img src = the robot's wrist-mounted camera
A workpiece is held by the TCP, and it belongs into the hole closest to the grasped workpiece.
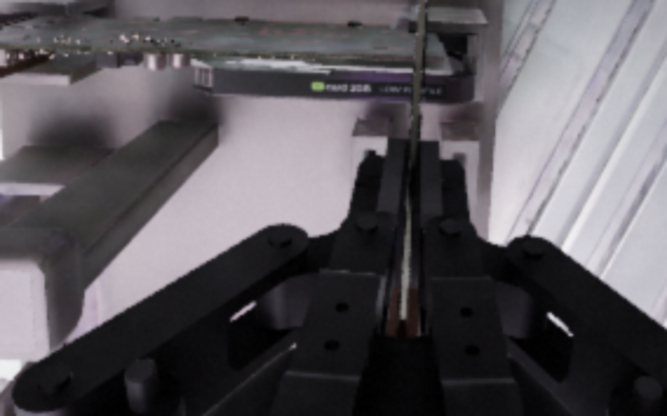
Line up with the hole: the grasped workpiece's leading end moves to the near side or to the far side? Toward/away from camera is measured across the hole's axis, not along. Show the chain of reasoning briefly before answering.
Leading end at (404, 278), hole at (402, 313)
Gap along the axis ≈ 23.6 mm
Pushed straight in, it lands at (402, 326)
Its miss has a component of 13.0 px to the near side
Scale that way ≈ 2.16 px/mm
Offset = 13.0 / 2.16 = 6.0 mm
Answer: Far side
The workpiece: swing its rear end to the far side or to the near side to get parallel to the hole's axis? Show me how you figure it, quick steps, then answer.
If it were straight, the workpiece would be seen about 45° from end-on
It's seen about 34° from end-on
Its rear end leans 45 - 34 = 11° to the near side, so its leading end points to the far side
Answer: Far side
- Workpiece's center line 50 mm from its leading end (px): (410, 182)
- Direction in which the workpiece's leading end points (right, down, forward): [-0.09, 0.77, 0.63]
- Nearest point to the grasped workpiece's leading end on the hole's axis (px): (405, 266)
